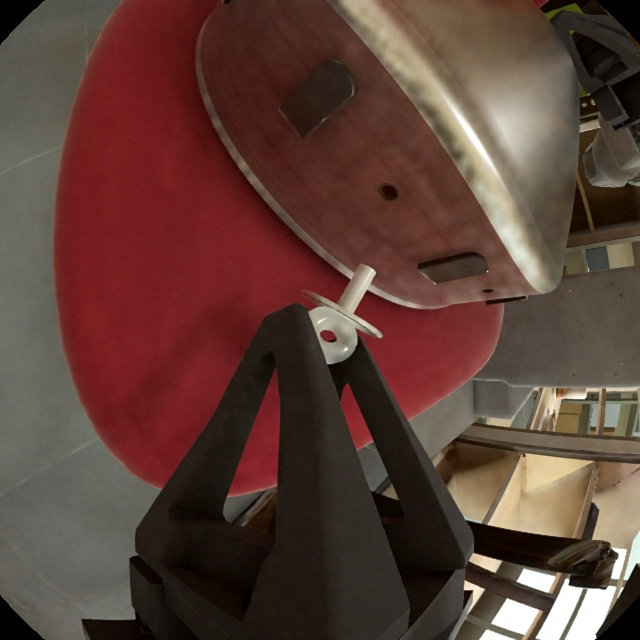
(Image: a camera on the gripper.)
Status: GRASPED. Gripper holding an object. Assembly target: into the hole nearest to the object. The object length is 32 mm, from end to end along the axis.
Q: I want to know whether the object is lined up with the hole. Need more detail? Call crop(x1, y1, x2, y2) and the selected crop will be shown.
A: crop(230, 150, 480, 400)
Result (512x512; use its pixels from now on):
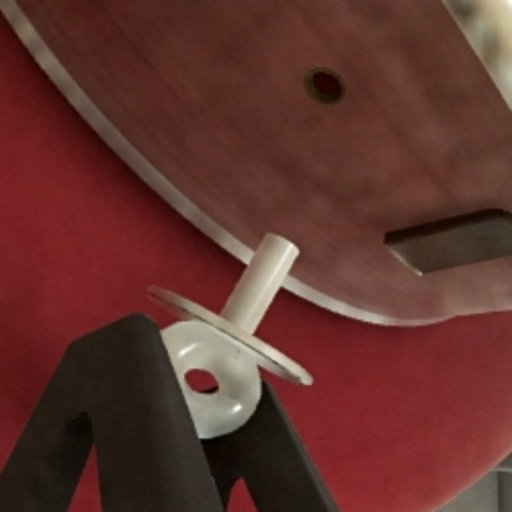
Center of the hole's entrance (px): [324, 87]
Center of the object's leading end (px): [282, 242]
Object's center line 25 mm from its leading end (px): [197, 391]
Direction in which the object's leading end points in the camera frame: [0.50, -0.87, 0.01]
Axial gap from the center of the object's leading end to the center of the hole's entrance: 33.0 mm
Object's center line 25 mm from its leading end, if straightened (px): [210, 386]
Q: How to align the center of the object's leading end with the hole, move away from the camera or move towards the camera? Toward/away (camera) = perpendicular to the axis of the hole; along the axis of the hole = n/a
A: Towards
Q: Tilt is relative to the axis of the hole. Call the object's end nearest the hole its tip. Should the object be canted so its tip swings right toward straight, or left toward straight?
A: Left
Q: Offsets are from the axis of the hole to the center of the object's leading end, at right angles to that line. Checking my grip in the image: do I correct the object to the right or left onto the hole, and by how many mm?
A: Left, 5.2 mm
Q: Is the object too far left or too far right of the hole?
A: right
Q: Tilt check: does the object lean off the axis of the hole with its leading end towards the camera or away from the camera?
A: Towards
